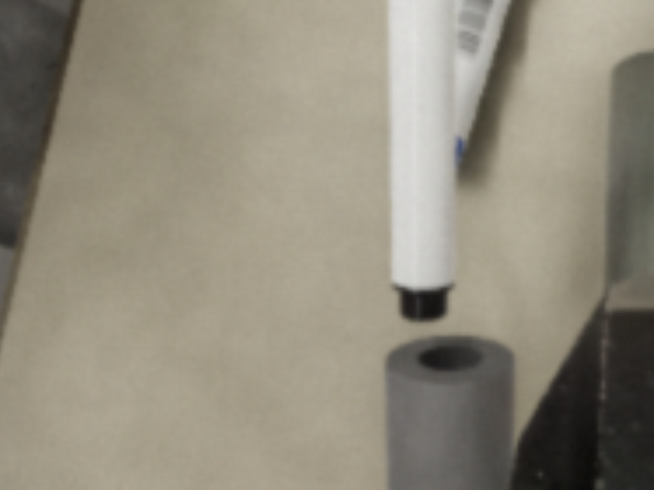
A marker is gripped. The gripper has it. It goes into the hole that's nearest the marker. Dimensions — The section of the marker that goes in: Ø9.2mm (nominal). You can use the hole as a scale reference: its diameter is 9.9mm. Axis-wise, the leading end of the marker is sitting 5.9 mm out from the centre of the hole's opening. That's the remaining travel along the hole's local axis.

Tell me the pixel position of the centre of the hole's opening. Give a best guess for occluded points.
[450, 357]
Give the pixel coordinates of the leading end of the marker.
[423, 314]
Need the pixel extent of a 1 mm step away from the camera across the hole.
2.5
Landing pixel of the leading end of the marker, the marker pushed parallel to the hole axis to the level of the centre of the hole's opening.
[424, 350]
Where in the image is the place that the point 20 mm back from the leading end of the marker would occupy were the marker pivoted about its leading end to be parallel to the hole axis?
[423, 183]
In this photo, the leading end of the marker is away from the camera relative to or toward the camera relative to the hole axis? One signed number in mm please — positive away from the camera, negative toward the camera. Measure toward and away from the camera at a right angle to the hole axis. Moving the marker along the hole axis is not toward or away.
+3.1
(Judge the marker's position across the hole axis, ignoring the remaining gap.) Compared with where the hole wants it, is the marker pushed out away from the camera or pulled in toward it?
Pushed out
